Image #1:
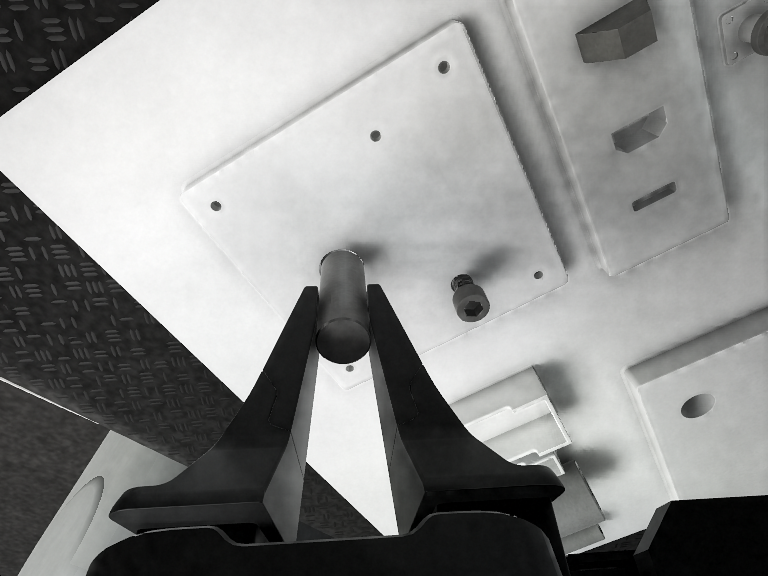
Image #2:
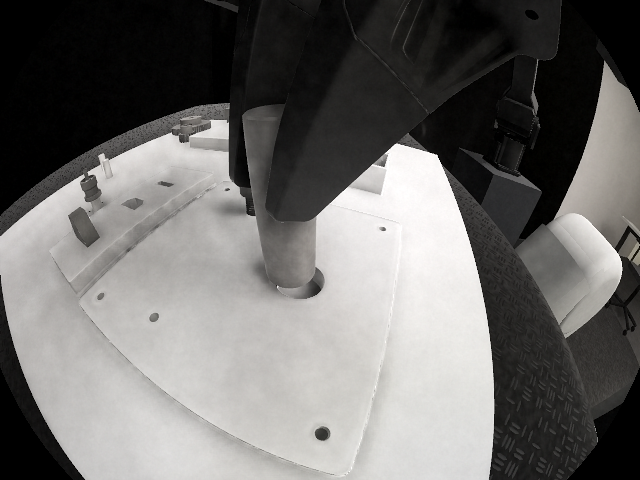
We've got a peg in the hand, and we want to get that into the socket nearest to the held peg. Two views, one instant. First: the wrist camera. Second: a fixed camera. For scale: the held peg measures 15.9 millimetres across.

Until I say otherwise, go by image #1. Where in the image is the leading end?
(342, 269)
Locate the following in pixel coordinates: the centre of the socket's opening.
(341, 269)
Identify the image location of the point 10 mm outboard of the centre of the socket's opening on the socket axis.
(342, 282)
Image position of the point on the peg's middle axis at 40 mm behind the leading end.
(343, 325)
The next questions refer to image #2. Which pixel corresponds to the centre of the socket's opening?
(299, 279)
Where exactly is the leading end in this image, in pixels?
(290, 269)
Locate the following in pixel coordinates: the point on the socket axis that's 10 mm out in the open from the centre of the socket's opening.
(300, 258)
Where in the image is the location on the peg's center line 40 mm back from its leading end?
(282, 149)
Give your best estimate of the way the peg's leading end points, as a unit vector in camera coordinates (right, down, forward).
[-0.03, 0.74, 0.67]
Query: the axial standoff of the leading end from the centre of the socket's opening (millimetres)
6.6 mm
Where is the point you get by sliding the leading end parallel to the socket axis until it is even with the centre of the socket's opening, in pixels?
(290, 282)
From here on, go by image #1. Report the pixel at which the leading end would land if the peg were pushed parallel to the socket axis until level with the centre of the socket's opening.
(342, 261)
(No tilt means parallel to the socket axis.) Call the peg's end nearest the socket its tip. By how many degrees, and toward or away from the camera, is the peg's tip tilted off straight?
4.9 degrees, away from the camera.
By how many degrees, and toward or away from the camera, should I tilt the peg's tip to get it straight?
4.9 degrees, toward the camera.
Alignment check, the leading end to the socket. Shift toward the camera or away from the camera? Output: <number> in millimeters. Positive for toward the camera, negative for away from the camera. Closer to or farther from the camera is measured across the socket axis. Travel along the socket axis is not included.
-3.6
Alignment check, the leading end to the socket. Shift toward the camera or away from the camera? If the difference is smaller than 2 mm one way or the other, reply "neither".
Away
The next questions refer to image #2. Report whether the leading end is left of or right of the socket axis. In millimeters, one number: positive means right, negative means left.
-3.1
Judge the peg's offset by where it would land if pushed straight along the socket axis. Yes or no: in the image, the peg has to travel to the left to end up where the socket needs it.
No
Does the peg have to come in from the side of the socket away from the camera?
No
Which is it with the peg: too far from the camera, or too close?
Too close to the camera, 1.8 mm.
